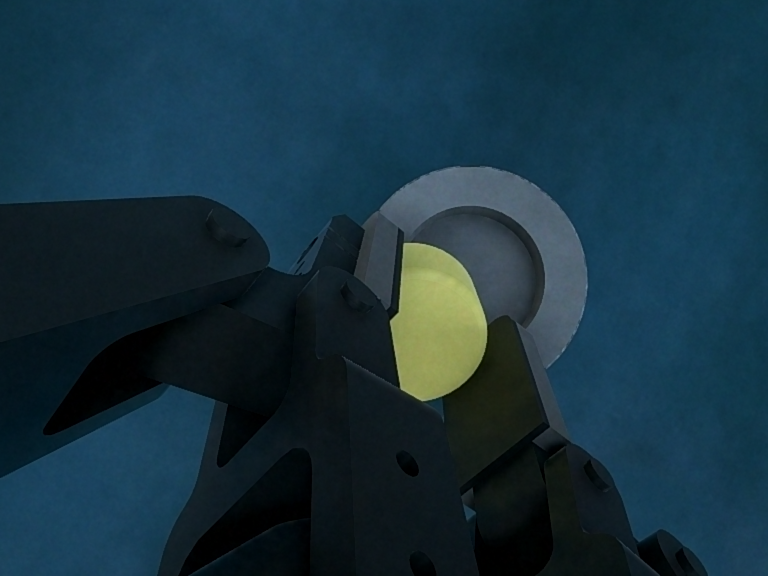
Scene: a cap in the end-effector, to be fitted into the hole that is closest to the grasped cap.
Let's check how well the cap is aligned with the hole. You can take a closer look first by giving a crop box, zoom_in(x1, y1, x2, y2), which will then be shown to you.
zoom_in(230, 100, 680, 550)
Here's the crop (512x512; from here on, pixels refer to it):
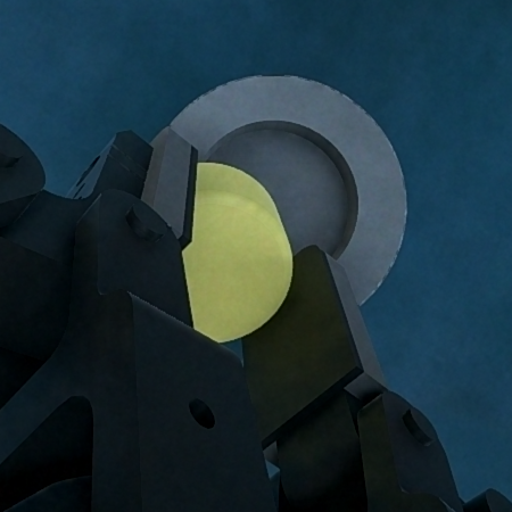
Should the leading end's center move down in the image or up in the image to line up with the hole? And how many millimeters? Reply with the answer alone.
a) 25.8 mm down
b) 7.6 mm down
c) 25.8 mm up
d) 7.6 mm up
d
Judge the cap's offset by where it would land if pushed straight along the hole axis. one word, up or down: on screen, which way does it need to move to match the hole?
up
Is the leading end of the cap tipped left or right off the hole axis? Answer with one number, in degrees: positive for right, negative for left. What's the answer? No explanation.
-2
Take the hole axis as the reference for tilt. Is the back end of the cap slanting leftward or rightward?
It slants rightward.
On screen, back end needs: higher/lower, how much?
Higher, 26°
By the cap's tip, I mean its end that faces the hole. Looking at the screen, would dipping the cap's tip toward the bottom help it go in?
Yes
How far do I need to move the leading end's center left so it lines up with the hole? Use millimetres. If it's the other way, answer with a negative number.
-15.1
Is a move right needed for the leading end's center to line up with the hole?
Yes
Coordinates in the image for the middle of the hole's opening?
[273, 202]
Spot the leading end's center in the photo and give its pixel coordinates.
[204, 235]
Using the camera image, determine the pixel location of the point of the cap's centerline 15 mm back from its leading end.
[208, 268]
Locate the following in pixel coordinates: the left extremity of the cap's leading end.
[128, 236]
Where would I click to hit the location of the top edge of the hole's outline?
[272, 120]
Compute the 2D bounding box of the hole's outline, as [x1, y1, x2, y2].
[189, 120, 358, 287]
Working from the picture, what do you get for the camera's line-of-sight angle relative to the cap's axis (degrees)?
24°
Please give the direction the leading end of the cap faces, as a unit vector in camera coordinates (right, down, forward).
[0.00, -0.37, 0.93]
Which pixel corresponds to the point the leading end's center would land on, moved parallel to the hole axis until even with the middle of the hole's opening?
[204, 237]
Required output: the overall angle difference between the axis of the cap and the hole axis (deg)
26°
